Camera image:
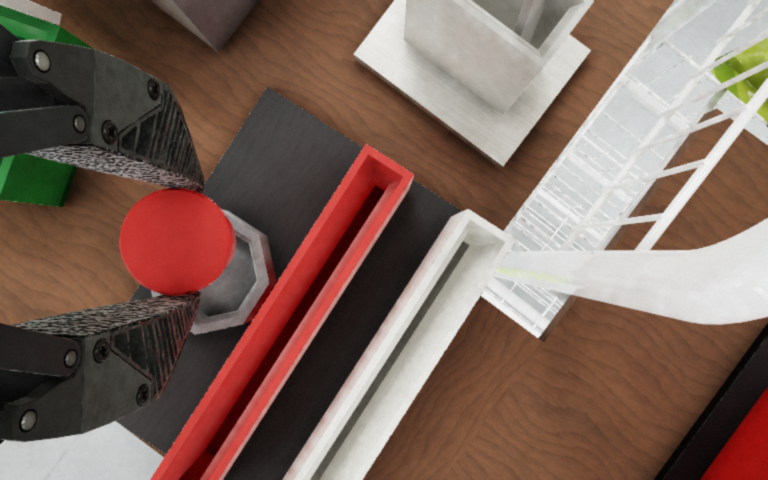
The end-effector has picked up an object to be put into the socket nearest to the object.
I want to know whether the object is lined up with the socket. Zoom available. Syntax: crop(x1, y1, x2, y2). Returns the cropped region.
crop(60, 50, 350, 340)
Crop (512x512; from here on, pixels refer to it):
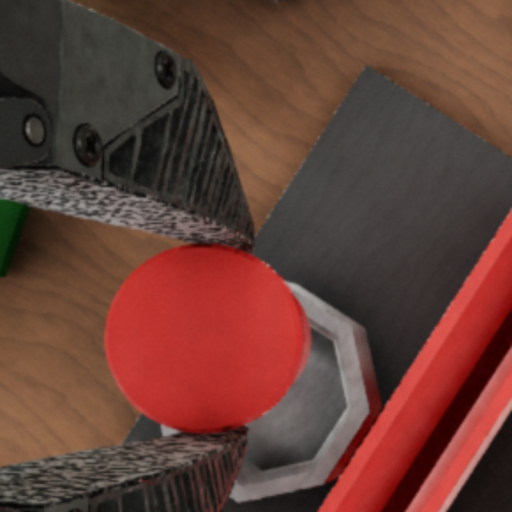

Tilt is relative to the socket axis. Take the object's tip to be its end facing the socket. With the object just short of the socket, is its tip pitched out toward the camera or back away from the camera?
Back away from the camera

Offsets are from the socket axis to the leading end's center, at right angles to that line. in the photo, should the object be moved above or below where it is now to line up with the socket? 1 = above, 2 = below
2

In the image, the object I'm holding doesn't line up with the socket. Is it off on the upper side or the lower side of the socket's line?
upper
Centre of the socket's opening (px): (259, 391)
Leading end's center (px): (244, 339)
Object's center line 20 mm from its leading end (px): (221, 338)
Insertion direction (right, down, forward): [0.01, 0.01, 1.00]
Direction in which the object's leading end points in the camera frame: [-0.10, 0.01, 0.99]
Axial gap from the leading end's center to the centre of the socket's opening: 10.9 mm
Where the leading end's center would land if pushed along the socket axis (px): (260, 339)
